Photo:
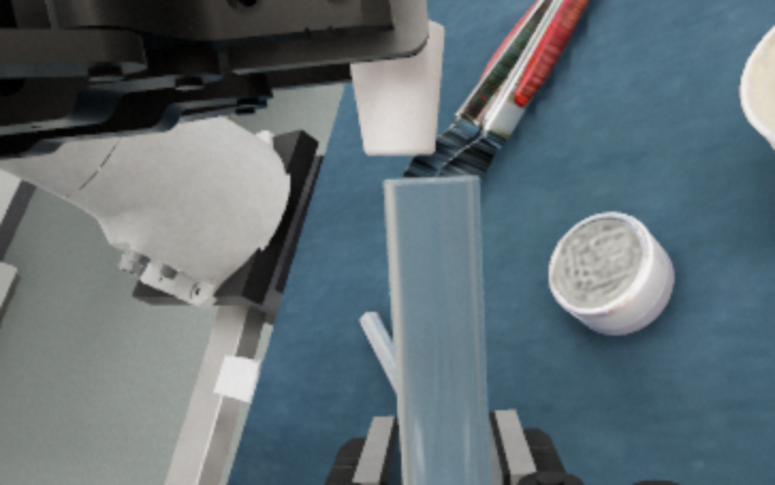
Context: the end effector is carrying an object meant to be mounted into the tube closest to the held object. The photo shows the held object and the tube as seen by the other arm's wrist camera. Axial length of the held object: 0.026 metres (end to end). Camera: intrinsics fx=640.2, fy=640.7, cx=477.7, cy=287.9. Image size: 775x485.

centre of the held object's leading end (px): (400,154)
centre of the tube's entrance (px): (431,177)
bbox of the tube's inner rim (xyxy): [388, 175, 473, 179]
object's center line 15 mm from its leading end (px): (397,82)
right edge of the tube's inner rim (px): (473,175)
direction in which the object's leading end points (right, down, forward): [0.02, 0.98, 0.20]
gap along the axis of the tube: 5.2 mm
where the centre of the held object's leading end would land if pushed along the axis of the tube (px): (401,178)
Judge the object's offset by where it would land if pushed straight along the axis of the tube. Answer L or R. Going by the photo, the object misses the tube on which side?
L
